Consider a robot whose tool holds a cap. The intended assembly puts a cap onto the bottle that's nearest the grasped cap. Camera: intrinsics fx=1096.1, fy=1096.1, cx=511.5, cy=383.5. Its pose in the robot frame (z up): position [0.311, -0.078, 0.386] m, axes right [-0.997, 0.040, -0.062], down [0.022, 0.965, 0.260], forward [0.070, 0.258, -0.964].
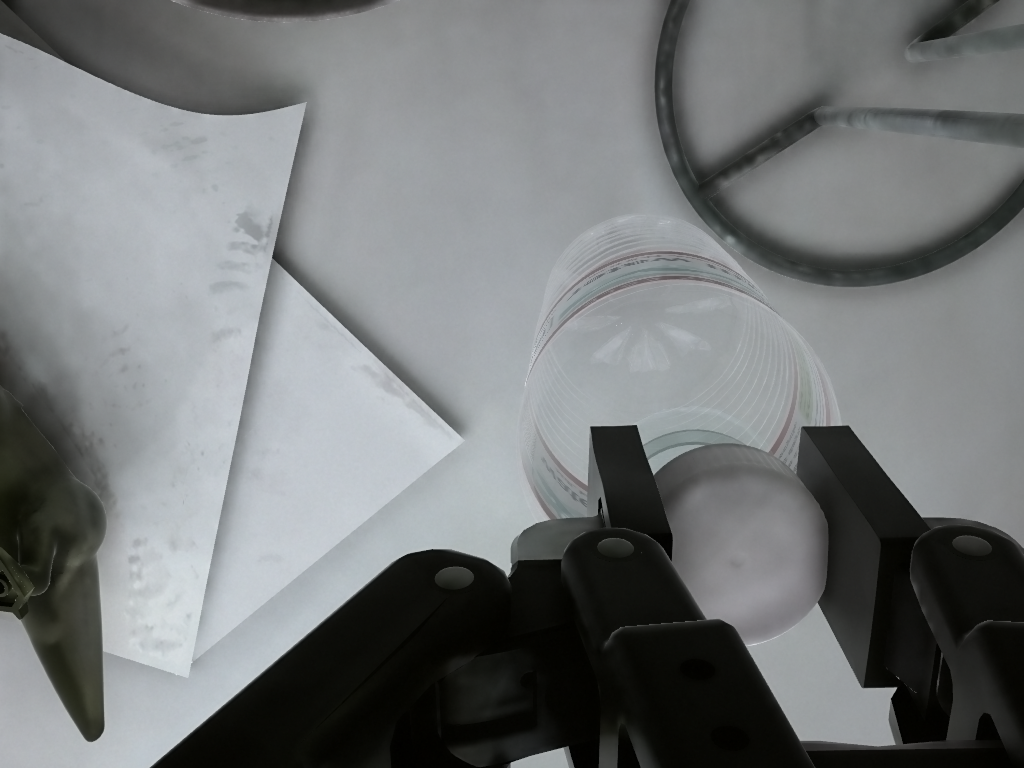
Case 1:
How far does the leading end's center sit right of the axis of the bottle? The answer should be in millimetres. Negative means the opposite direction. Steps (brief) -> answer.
Leading end at (722, 533), bottle at (693, 515)
Gap along the axis ≈ 14.5 mm
Pushed straight on, it lands at (711, 497)
Its miss has a component of 22.1 px right
Scale that way ≈ 6.26 px/mm
Offset = 22.1 / 6.26 = 3.5 mm
=> 3.5
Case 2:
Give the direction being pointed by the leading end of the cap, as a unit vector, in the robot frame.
[0.07, 0.06, -1.00]
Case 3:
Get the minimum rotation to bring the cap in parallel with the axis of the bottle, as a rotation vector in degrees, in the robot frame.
[-3, 4, 0]
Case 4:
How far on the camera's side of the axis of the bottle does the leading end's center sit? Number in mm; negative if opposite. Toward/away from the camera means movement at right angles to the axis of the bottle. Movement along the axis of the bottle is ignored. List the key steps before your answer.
Leading end at (722, 533), bottle at (693, 515)
Gap along the axis ≈ 14.5 mm
Pushed straight on, it lands at (711, 497)
Its miss has a component of 12.2 px towards the camera
Scale that way ≈ 5.81 px/mm
Offset = 12.2 / 5.81 = 2.1 mm
=> 2.1
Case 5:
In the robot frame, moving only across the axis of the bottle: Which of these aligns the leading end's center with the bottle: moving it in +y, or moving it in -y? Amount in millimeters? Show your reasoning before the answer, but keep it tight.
Move right ≈ -3.5 mm, along [-0.97, -0.26, 0.00]
Move away from the camera ≈ 2.1 mm, along [-0.26, 0.97, 0.00]
y: -3.5 × -0.26 + 2.1 × 0.97 = 2.9 mm
=> 2.9 mm +y
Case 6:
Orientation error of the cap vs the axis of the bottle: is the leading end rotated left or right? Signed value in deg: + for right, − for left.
-5
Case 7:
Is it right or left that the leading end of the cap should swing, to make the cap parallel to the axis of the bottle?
right
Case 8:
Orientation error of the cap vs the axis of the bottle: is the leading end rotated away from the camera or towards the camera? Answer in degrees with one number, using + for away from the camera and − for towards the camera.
2
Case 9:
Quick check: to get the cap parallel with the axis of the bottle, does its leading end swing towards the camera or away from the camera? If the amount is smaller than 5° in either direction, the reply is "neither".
neither
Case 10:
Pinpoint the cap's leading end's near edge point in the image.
(697, 447)
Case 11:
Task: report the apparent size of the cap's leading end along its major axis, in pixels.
187
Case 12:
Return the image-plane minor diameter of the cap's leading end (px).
175
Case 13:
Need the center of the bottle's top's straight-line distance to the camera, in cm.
18.1 cm
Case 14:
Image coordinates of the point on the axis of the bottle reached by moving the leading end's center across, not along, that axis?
(703, 551)
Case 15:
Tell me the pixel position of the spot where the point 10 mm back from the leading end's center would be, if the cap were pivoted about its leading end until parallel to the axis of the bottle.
(731, 561)
